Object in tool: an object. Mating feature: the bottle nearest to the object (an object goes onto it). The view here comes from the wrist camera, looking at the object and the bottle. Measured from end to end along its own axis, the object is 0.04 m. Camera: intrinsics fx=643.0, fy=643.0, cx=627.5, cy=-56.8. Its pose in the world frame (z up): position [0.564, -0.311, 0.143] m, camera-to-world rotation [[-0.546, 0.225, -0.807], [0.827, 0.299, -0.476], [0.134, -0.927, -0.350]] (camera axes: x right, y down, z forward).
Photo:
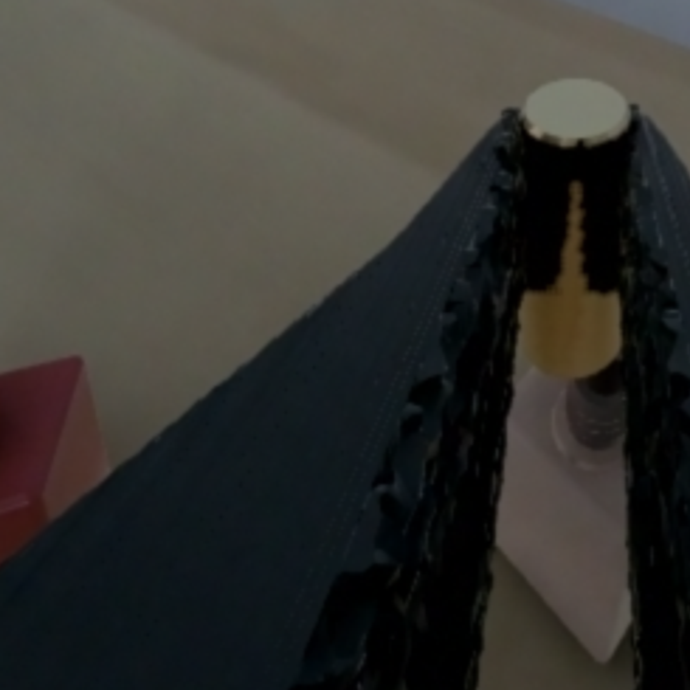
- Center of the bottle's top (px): (605, 374)
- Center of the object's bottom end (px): (571, 326)
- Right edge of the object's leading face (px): (624, 332)
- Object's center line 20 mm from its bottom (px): (573, 223)
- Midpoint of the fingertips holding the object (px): (576, 142)
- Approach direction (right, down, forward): [-0.13, 0.93, 0.35]
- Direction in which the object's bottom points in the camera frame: [-0.04, 0.93, 0.35]
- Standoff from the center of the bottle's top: 10.2 mm
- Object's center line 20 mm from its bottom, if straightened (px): (586, 224)
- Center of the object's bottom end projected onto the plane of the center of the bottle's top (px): (565, 373)

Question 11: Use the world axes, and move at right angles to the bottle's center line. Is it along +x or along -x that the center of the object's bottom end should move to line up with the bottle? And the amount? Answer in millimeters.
3.8 mm -x

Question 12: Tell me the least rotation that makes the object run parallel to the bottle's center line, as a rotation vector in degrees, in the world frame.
[-4, -3, 0]

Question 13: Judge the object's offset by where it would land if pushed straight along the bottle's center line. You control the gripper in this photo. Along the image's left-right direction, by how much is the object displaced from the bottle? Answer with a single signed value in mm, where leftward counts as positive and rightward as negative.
+6.2 mm

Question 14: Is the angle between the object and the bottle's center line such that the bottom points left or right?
Right

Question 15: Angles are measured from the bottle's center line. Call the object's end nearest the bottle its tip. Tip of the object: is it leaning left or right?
Right.

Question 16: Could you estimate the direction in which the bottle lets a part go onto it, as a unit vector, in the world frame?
[0.00, 0.00, -1.00]

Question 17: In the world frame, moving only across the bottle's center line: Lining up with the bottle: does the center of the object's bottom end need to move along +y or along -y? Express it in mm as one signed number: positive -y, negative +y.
-5.1

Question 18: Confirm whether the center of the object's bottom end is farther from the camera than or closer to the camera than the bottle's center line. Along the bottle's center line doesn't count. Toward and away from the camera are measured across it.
Closer

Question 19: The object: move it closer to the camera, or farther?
Farther
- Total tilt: 5.2°
